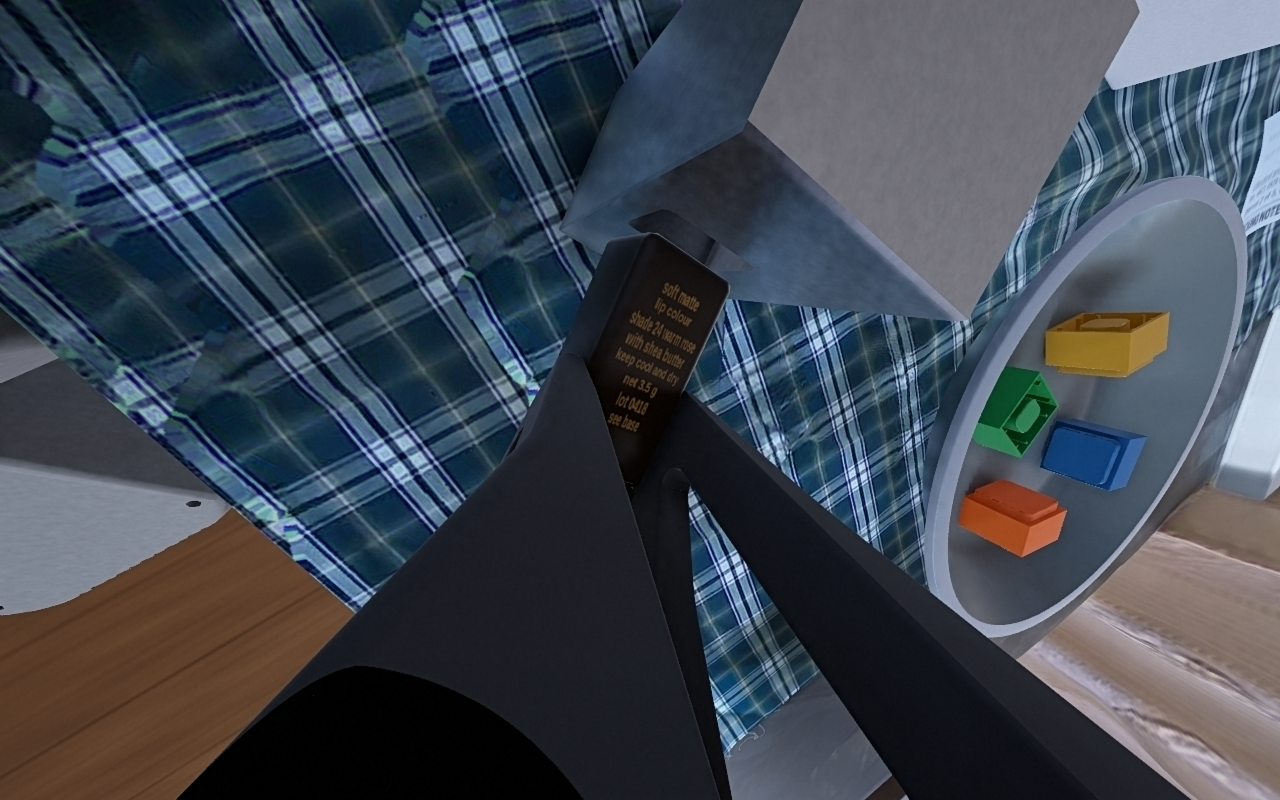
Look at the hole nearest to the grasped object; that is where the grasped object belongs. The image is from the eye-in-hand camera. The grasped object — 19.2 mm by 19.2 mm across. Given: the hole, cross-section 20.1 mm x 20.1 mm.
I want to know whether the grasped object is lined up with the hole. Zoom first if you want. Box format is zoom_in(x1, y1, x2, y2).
zoom_in(450, 60, 810, 420)
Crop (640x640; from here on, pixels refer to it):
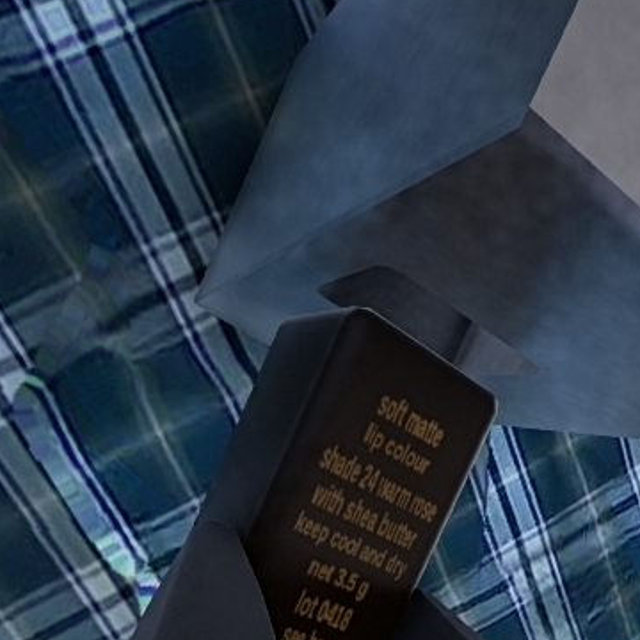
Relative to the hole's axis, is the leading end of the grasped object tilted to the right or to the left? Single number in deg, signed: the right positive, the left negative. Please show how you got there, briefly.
Leading end at (391, 352)
20 mm back along its center line: (312, 528)
If it were straight, that would be at (310, 527)
The difference has a component of 1.8 px to the right
At about 9.38 px/mm, that's 1.8 / 9.38 = 0.2 mm
Its tail end leans asin(0.2 / 20) = 1° that way, so its leading end points to the left
Answer: -1
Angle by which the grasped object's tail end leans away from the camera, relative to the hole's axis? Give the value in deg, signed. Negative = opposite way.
-1
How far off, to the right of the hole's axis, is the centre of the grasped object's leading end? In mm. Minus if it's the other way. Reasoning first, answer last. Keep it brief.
Leading end at (391, 352), hole at (423, 329)
Gap along the axis ≈ 3.6 mm
Pushed straight in, it lands at (406, 319)
Its miss has a component of 18.8 px to the left
Scale that way ≈ 9.65 px/mm
Offset = 18.8 / 9.65 = 1.9 mm
Answer: -1.9
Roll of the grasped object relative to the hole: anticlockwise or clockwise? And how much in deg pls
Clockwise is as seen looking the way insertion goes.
5° clockwise
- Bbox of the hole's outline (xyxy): [310, 261, 550, 375]
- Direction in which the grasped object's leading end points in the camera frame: [0.42, -0.91, -0.09]
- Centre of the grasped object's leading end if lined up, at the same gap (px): (408, 361)
